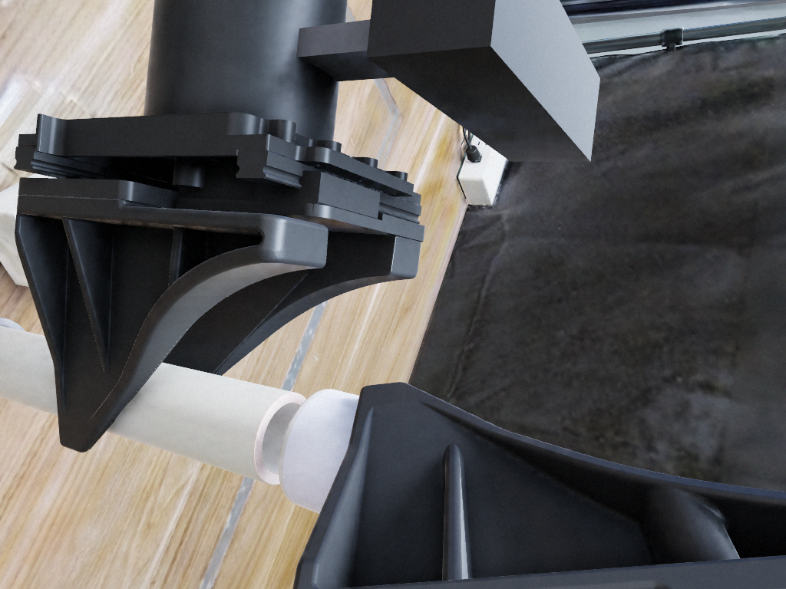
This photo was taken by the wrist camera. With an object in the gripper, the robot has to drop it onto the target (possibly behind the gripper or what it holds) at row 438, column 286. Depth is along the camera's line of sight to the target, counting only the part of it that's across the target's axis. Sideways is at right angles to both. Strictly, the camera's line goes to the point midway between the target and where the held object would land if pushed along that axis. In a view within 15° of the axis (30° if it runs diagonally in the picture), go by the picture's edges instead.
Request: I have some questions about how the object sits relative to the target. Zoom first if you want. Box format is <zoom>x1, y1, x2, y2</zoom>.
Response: <zoom>190, 370, 390, 570</zoom>
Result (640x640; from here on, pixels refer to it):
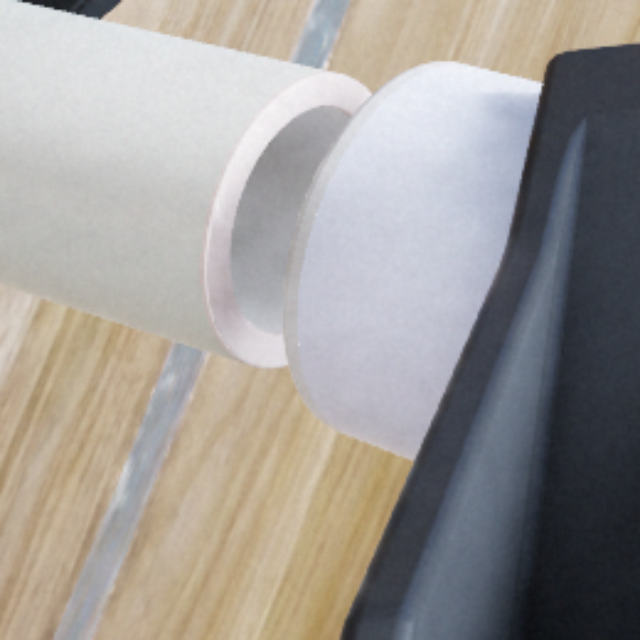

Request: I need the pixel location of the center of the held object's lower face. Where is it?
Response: x=403, y=243

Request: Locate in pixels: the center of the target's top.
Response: x=307, y=219

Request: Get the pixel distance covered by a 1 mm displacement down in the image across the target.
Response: 11.4

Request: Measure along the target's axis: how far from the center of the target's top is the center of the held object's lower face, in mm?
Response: 8 mm

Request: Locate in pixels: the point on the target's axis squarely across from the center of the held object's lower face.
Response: x=382, y=240

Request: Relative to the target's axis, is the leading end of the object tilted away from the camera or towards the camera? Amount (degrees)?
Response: 1° away

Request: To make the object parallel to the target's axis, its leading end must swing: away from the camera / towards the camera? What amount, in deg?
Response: 1° towards

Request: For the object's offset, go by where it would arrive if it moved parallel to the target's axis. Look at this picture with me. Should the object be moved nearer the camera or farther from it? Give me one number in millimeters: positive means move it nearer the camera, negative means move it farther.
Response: +3 mm

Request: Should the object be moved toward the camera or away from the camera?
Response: toward the camera

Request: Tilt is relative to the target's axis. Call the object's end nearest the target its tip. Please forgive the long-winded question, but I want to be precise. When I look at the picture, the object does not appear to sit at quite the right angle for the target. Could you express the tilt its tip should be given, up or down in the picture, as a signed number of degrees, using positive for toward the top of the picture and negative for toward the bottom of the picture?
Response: -2°
